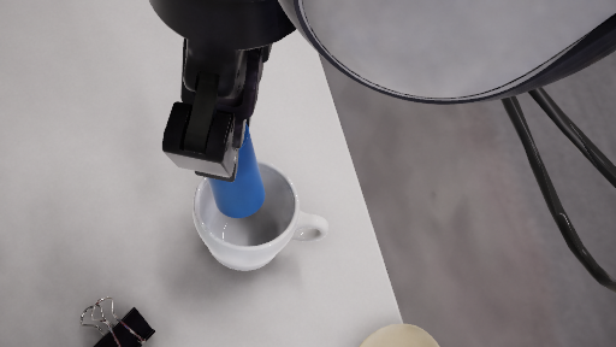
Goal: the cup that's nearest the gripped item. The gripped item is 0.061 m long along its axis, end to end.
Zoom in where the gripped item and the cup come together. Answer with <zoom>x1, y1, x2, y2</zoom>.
<zoom>150, 130, 340, 320</zoom>
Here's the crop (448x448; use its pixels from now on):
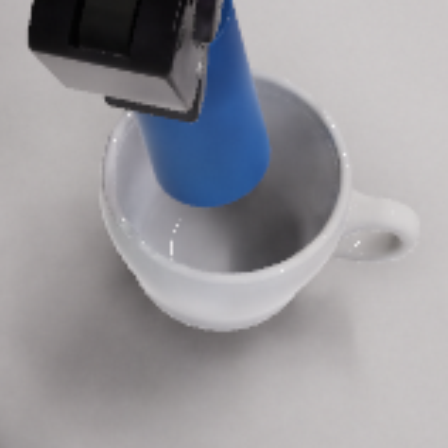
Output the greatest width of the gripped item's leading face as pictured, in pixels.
120
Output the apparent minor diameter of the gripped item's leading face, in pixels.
98
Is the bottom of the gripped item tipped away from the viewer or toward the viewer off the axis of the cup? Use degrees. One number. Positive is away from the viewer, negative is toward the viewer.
-3.4
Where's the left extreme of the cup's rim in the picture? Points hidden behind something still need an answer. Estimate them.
[111, 162]
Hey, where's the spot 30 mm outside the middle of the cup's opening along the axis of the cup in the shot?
[231, 109]
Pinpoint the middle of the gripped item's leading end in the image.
[211, 157]
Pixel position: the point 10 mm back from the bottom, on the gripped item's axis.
[205, 135]
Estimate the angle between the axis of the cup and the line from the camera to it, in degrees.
29.1
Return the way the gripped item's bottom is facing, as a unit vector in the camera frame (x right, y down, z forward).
[0.11, 0.56, 0.82]
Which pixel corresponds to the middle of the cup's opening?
[226, 170]
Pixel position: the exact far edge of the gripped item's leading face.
[216, 108]
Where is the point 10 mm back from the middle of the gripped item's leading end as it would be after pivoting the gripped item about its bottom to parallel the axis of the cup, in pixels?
[213, 137]
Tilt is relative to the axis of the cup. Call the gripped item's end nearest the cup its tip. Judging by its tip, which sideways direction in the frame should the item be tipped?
Left
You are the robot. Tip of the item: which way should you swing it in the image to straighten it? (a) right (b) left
b
